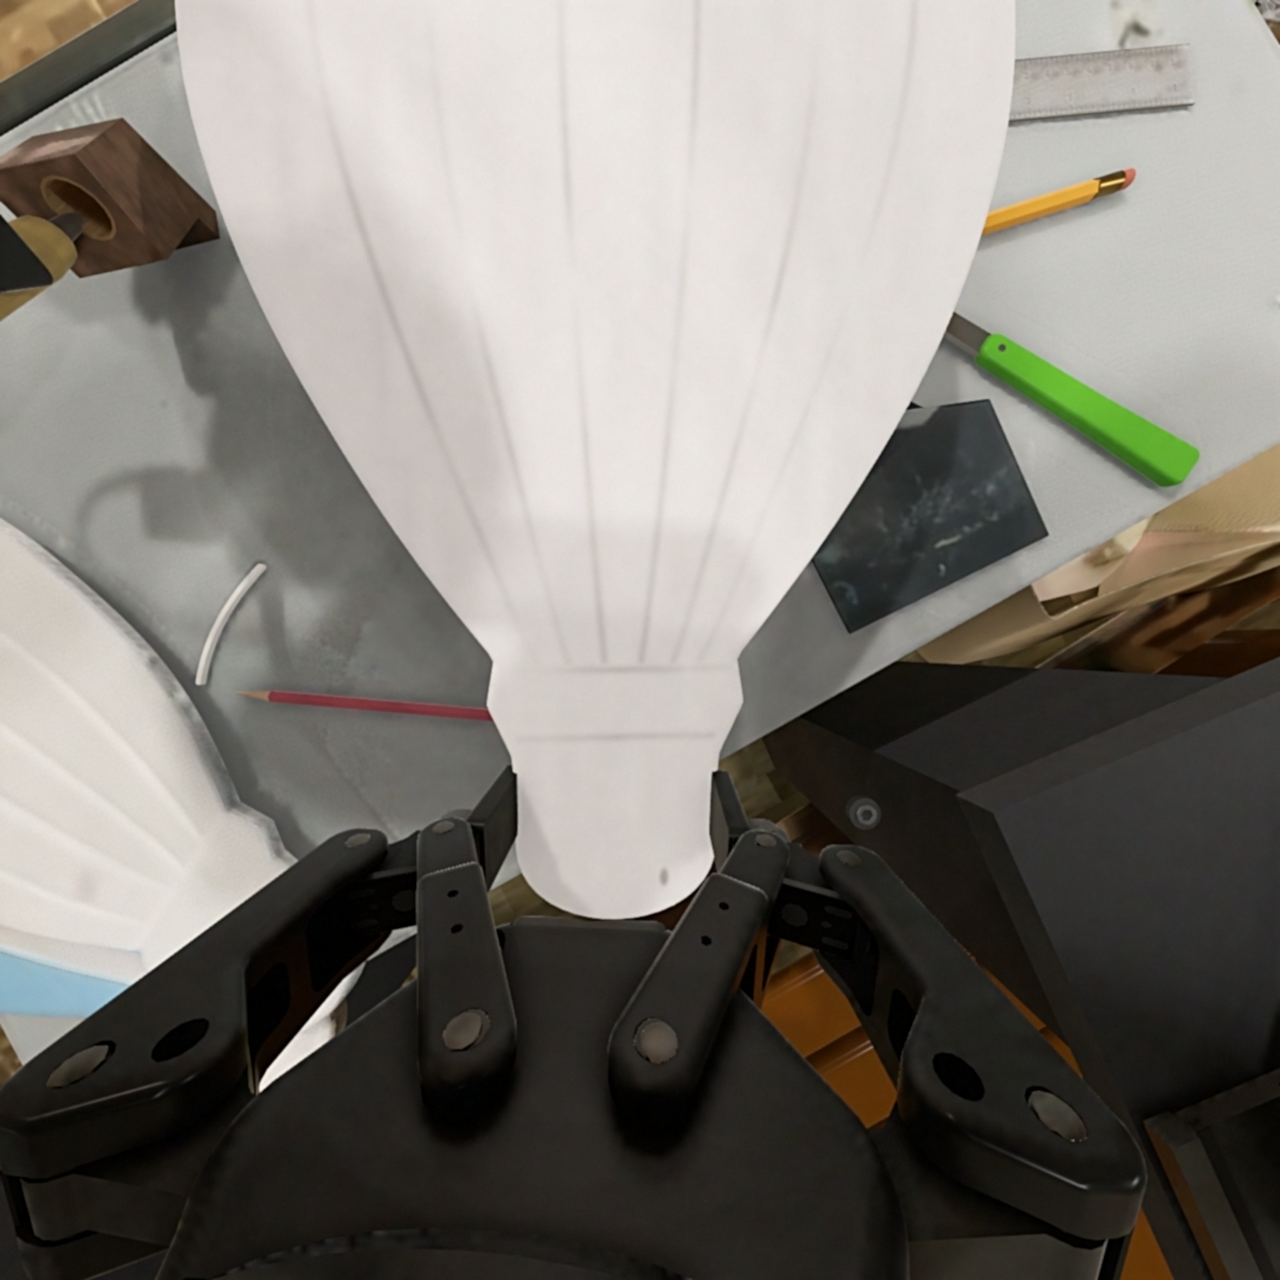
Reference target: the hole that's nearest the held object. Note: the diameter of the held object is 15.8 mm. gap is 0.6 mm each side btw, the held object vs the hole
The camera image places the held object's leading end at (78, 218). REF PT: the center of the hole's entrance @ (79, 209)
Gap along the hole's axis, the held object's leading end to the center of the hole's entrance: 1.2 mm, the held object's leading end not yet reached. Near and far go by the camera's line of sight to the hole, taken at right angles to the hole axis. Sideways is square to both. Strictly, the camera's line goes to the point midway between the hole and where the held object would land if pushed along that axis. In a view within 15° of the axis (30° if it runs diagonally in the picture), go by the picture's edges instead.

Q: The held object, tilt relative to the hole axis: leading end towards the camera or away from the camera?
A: Towards

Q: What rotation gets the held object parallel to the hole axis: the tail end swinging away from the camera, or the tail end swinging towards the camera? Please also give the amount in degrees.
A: 8° towards

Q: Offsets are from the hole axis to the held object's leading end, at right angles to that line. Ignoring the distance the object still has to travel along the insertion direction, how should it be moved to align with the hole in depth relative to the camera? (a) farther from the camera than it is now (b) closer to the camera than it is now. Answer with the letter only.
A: b

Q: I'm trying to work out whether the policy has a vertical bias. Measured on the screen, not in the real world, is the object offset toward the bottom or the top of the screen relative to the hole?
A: Bottom

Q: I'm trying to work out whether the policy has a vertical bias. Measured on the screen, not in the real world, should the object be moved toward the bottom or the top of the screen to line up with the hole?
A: Top
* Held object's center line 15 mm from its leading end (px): (57, 233)
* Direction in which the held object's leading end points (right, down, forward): [-0.07, -0.88, 0.47]
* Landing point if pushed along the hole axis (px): (79, 216)
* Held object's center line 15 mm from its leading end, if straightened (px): (62, 232)
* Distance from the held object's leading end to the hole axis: 3.0 mm
